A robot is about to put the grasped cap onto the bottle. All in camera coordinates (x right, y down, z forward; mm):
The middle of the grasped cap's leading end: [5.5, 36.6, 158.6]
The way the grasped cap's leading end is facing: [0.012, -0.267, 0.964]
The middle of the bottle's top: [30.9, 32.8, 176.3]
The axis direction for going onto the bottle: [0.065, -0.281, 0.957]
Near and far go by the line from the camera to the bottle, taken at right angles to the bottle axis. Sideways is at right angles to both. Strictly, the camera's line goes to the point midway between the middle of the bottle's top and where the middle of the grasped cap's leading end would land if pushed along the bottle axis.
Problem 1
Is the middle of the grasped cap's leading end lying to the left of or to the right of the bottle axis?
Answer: Left

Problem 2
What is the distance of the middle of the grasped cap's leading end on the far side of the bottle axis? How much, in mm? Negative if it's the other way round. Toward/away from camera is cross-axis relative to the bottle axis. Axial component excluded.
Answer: -3.8

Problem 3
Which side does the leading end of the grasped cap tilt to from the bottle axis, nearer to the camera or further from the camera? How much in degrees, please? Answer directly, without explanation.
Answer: 1° further
